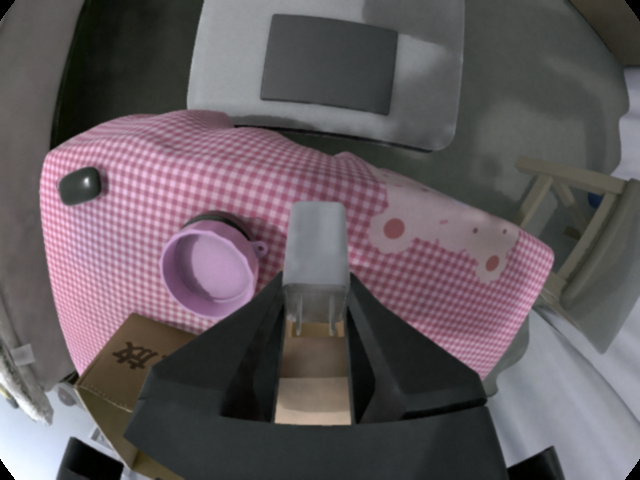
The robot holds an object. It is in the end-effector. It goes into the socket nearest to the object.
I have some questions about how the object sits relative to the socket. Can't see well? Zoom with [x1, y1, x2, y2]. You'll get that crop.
[210, 180, 440, 410]
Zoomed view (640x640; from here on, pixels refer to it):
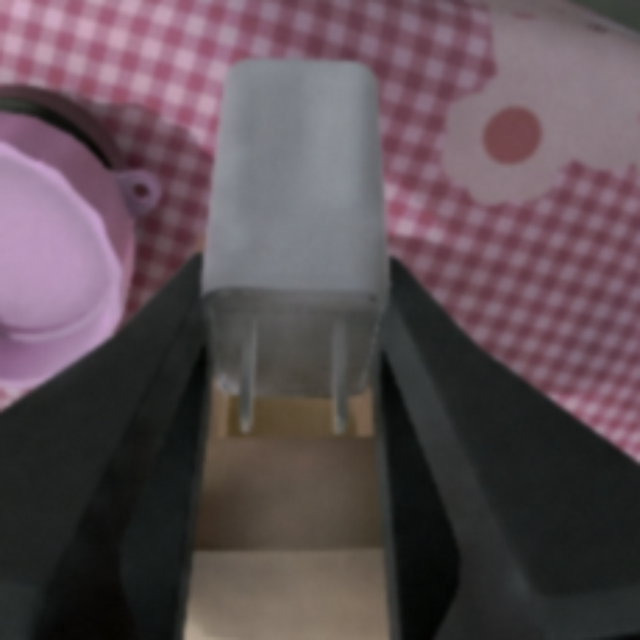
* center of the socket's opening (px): (293, 360)
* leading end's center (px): (294, 291)
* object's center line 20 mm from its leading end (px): (296, 234)
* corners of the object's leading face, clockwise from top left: (241, 197), (352, 200), (357, 399), (227, 396)
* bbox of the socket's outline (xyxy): [213, 299, 379, 437]
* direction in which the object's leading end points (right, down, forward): [-0.03, 0.62, 0.78]
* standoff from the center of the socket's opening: 16 mm
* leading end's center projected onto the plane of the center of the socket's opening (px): (294, 359)
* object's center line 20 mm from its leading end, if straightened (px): (295, 195)
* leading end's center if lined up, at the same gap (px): (293, 291)
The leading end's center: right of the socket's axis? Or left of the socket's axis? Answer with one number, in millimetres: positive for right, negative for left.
0
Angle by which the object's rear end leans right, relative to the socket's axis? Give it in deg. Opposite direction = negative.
1
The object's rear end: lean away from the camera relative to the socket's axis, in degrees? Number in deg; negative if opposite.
-30
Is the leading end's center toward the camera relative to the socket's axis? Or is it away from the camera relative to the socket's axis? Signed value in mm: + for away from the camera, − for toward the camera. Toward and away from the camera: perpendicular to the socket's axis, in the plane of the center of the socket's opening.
0
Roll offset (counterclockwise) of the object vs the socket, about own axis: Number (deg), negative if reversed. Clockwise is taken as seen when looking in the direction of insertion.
-2
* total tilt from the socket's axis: 30°
